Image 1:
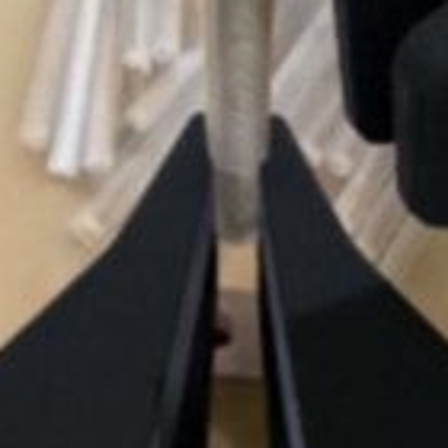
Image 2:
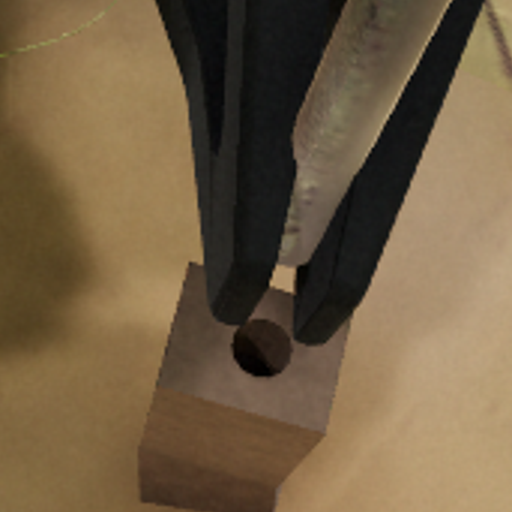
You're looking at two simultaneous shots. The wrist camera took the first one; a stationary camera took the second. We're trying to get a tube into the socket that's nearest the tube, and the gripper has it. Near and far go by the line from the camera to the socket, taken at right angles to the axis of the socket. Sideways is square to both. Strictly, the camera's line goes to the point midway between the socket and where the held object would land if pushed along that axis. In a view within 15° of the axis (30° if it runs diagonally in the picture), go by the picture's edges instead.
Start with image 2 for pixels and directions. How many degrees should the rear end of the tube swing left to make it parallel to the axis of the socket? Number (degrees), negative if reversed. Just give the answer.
0
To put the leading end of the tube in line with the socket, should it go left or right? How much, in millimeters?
3.2 mm right
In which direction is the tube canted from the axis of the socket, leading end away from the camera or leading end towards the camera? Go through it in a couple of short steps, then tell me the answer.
Leading end at [283, 239]
30 mm back along its center line: [379, 38]
If it were straight, that would be at [352, 87]
The difference has a component of 59.7 px away from the camera
At about 11.37 px/mm, that's 59.7 / 11.37 = 5.3 mm
Its rear end leans asin(5.3 / 30) = 10° that way, so its leading end points towards the camera
Answer: towards
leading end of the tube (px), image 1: [239, 225]
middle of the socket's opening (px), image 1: [211, 328]
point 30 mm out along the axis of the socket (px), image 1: [218, 204]
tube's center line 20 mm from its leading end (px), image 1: [238, 134]
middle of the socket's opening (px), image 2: [262, 348]
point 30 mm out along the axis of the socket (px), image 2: [310, 257]
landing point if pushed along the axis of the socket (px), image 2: [243, 327]
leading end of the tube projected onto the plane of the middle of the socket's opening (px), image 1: [229, 340]
